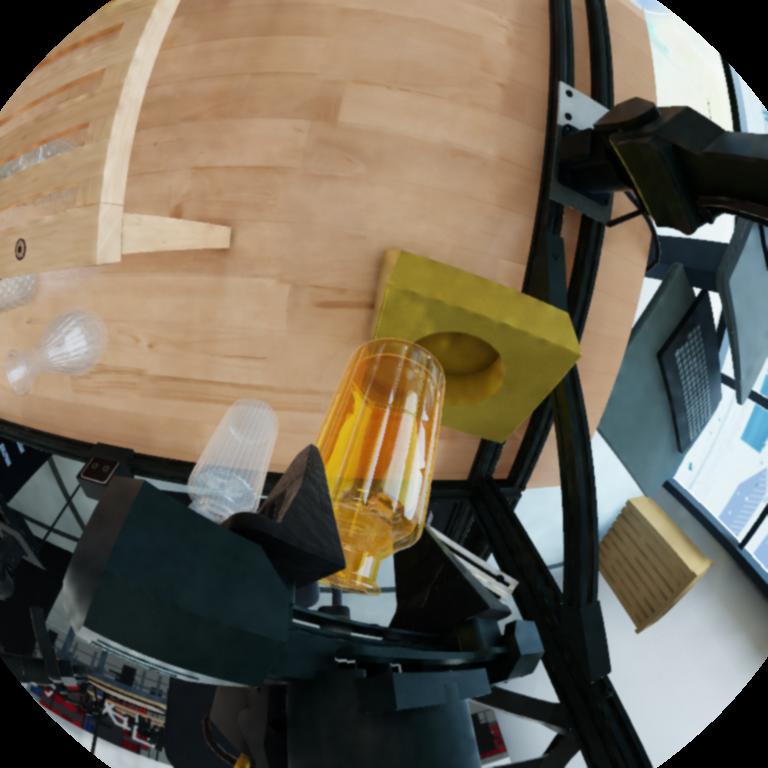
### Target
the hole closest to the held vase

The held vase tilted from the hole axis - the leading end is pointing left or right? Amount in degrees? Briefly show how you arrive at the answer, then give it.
Leading end at (396, 373)
50 mm back along its center line: (378, 442)
If it were straight, that would be at (378, 443)
The difference has a component of 0.1 px left
At about 1.93 px/mm, that's 0.1 / 1.93 = 0.1 mm
Its tail end leans asin(0.1 / 50) = 0° that way
Final answer: 0°
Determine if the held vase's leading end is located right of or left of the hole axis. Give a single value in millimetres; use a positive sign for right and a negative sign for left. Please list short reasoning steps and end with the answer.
Leading end at (396, 373), hole at (452, 372)
Gap along the axis ≈ 0.8 mm
Pushed straight in, it lands at (396, 373)
Its miss has a component of 55.0 px left
Scale that way ≈ 1.67 px/mm
Offset = 55.0 / 1.67 = 32.9 mm
Final answer: -32.9
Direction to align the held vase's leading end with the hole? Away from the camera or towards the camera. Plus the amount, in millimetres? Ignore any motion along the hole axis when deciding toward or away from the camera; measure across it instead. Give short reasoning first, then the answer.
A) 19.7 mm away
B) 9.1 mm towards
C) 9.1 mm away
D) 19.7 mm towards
Leading end at (396, 373), hole at (452, 372)
Gap along the axis ≈ 0.8 mm
Pushed straight in, it lands at (396, 373)
Its miss has a component of 10.5 px away from the camera
Scale that way ≈ 1.16 px/mm
Offset = 10.5 / 1.16 = 9.1 mm
Final answer: B
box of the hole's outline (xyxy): [401, 331, 504, 405]
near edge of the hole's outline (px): (463, 332)
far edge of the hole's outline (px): (443, 404)
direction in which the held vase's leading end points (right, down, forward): [0.22, -0.73, 0.65]
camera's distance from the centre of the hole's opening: 19.2 cm
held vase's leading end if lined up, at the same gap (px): (452, 373)
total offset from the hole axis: 34.2 mm
